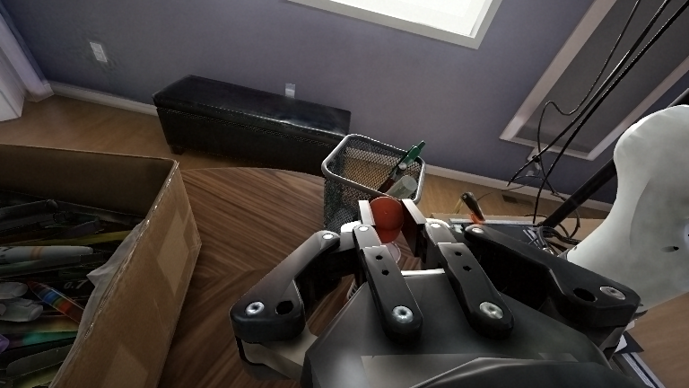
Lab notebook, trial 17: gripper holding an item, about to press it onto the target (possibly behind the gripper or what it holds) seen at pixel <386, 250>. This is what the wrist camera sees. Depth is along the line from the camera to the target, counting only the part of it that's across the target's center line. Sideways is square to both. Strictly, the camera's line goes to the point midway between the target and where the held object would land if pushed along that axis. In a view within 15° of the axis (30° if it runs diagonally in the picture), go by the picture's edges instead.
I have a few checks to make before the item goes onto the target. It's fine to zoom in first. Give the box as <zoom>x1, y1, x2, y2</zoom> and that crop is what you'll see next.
<zoom>320, 180, 420, 280</zoom>
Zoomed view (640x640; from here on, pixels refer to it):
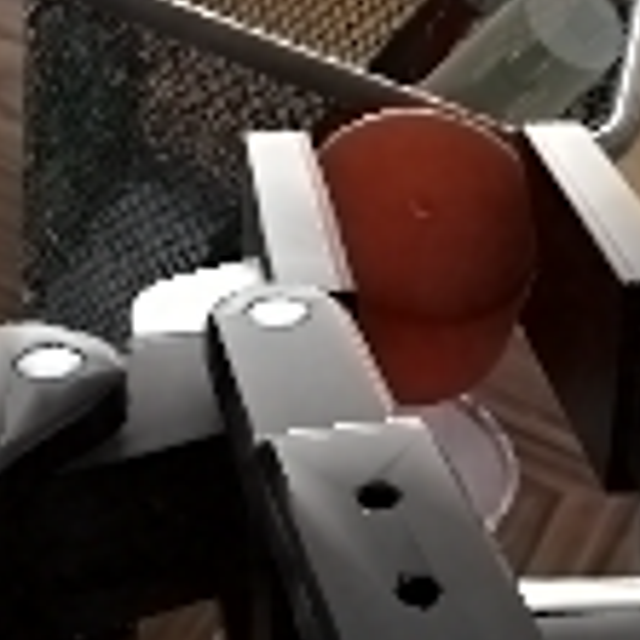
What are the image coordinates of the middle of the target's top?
(424, 450)
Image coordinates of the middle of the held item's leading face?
(396, 302)
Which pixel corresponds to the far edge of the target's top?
(454, 387)
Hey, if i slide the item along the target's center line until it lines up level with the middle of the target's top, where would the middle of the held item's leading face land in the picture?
(348, 402)
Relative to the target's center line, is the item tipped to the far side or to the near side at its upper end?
near side
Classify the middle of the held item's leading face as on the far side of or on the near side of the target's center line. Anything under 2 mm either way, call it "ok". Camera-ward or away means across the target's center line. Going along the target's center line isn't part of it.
ok
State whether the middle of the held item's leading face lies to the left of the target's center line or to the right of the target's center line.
left
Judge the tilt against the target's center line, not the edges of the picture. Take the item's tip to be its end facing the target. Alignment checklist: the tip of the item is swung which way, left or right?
right
